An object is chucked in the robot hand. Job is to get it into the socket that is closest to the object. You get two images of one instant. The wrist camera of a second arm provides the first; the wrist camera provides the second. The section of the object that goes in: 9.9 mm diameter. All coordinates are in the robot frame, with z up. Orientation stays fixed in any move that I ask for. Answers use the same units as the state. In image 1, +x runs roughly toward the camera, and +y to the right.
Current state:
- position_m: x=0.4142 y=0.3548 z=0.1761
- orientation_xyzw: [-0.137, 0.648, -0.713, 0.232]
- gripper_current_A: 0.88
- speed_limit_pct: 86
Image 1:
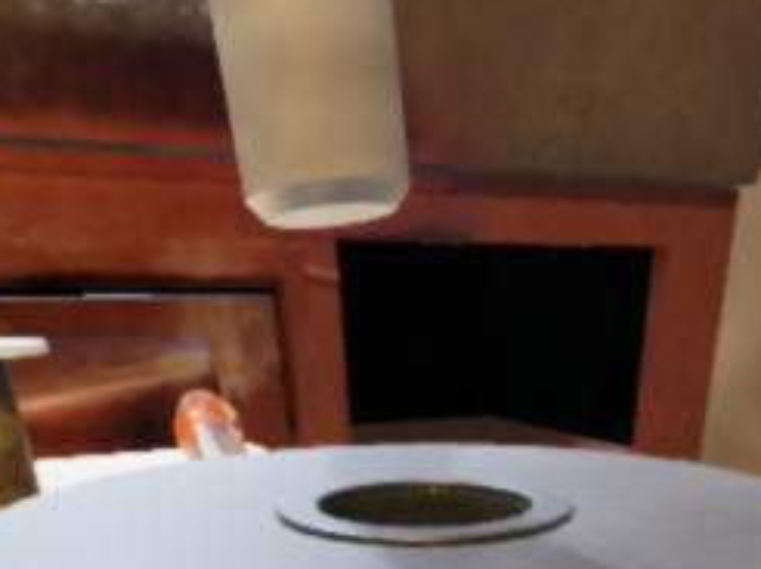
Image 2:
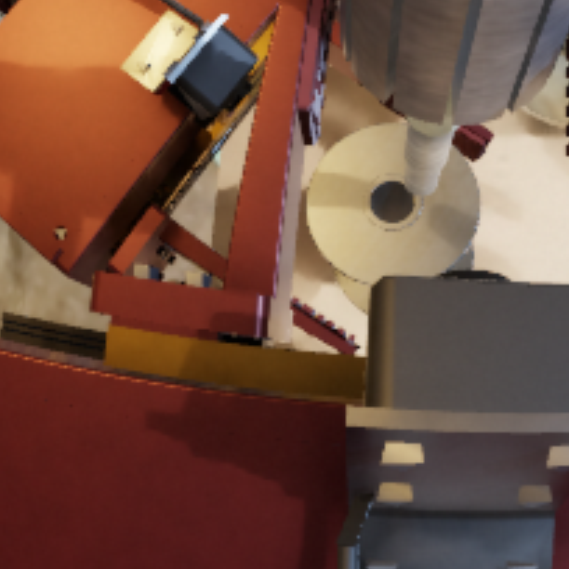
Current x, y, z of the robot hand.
x=0.4142 y=0.3548 z=0.1761
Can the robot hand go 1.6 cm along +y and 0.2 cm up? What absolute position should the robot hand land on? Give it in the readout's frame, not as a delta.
x=0.4142 y=0.3708 z=0.1781
